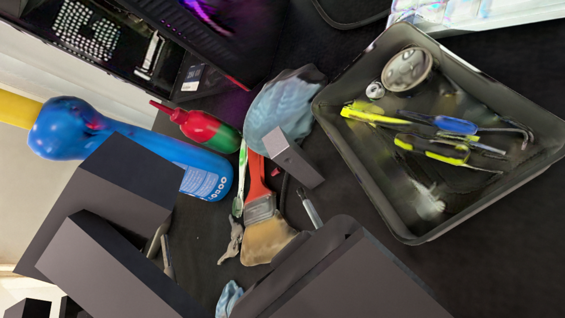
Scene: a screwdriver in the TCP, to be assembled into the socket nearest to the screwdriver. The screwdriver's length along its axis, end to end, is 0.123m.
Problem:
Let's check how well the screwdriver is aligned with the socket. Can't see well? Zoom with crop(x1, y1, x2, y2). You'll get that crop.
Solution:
crop(250, 140, 350, 240)
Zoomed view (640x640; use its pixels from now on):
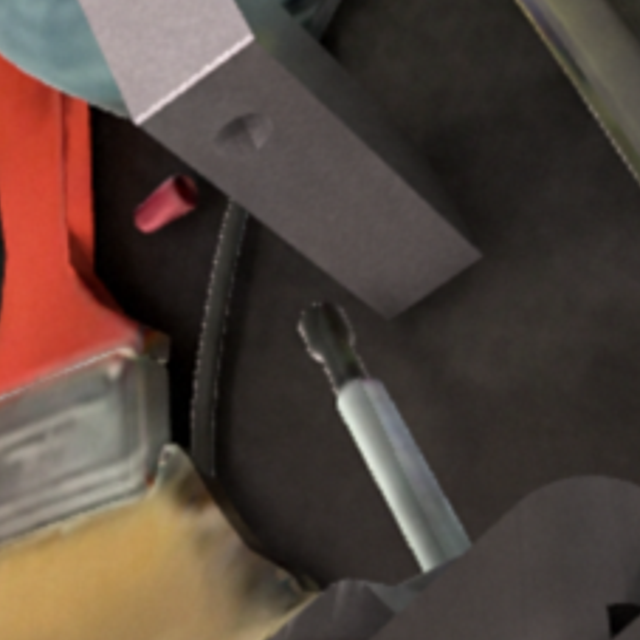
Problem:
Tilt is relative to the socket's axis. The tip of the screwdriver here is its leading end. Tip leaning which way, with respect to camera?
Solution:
Away from the camera.
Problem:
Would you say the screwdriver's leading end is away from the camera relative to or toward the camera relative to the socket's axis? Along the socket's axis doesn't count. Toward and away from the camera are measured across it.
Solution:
away
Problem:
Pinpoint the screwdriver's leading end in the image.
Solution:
[318, 316]
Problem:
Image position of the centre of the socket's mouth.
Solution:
[243, 135]
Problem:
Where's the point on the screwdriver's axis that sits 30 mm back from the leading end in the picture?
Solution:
[411, 487]
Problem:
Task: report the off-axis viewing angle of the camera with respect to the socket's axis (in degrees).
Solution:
52.7°
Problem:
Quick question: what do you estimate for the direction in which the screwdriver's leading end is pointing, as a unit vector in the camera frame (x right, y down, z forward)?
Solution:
[-0.31, -0.58, 0.75]
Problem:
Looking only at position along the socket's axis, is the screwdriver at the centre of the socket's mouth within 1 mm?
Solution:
no
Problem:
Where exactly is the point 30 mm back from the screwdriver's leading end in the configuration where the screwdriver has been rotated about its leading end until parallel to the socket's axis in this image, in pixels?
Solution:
[417, 511]
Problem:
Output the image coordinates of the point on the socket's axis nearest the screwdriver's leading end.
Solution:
[314, 276]
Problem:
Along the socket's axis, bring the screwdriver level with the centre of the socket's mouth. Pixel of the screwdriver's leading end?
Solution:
[249, 177]
